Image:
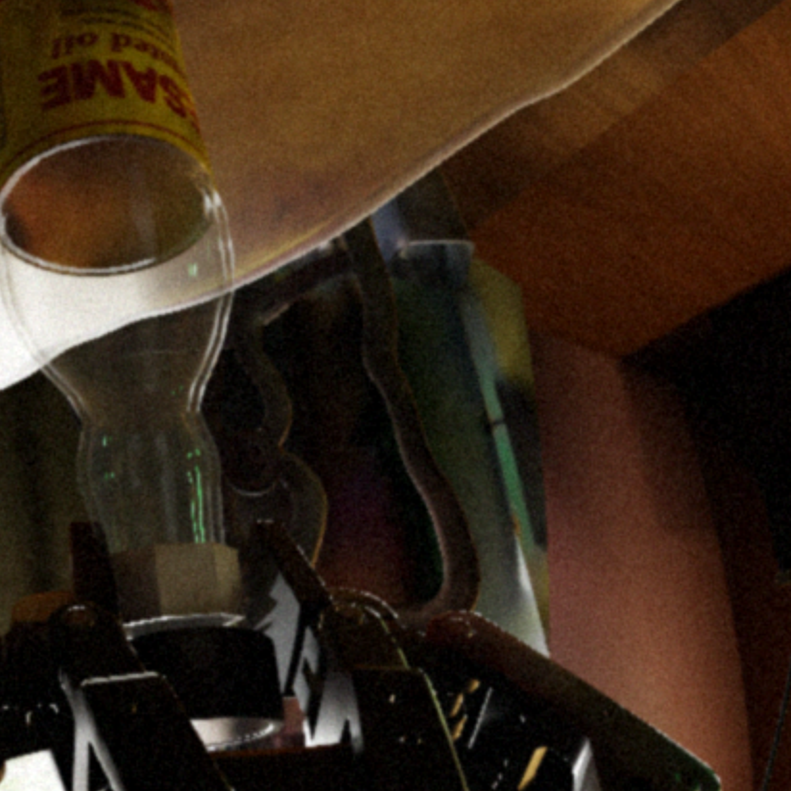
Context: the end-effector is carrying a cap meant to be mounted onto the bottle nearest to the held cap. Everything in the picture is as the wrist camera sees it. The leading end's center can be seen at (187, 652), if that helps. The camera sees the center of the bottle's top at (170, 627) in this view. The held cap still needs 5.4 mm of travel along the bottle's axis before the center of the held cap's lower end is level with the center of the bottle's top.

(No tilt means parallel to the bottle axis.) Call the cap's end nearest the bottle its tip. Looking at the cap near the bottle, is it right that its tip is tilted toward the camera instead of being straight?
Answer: No
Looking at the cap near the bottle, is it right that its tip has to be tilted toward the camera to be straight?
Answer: Yes
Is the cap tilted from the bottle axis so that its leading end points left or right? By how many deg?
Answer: Right, 1°
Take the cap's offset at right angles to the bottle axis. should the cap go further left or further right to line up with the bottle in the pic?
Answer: further left
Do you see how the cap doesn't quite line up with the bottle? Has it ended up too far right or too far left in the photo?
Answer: It's ended up too far right.
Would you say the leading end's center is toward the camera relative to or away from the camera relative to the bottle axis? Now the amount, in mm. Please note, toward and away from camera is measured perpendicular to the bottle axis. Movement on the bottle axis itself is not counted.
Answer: Hard to tell from this view: somewhere between 2.0 mm toward and 12.0 mm away. A closer look or another angle would help.
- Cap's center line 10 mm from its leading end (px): (191, 701)
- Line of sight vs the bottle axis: 83°
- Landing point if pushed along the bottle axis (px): (183, 625)
